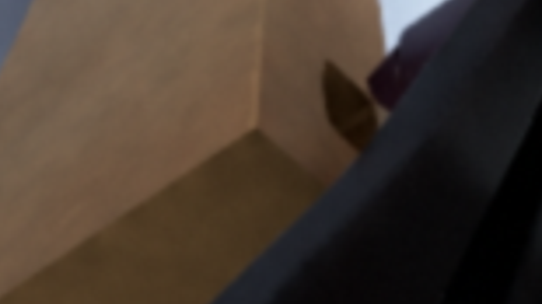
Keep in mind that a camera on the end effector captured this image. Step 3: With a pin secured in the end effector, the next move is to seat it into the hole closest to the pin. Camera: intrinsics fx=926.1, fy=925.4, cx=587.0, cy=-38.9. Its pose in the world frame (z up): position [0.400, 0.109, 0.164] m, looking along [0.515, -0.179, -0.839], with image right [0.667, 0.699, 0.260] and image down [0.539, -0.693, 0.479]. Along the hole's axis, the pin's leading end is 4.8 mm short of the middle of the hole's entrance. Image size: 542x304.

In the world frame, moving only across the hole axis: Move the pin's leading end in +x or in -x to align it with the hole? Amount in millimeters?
+x, 0.8 mm

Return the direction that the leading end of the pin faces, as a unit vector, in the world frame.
[-0.11, -0.98, -0.16]

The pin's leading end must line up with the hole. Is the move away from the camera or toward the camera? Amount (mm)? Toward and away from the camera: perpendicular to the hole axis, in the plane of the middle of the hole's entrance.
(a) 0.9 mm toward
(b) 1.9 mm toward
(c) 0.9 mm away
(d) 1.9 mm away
d

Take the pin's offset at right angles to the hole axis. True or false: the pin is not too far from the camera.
True

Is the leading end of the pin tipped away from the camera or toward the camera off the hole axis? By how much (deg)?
Away, 11°

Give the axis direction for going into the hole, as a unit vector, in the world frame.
[-0.23, -0.97, 0.00]

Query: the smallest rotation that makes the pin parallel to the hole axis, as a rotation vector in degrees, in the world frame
[-9, 2, -7]
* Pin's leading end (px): (385, 93)
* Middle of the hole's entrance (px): (352, 112)
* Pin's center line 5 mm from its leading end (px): (420, 70)
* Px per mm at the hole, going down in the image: 9.1
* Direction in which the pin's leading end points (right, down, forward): [-0.80, 0.54, 0.25]
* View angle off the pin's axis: 61°
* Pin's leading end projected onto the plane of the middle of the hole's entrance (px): (348, 118)
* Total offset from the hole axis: 1.9 mm
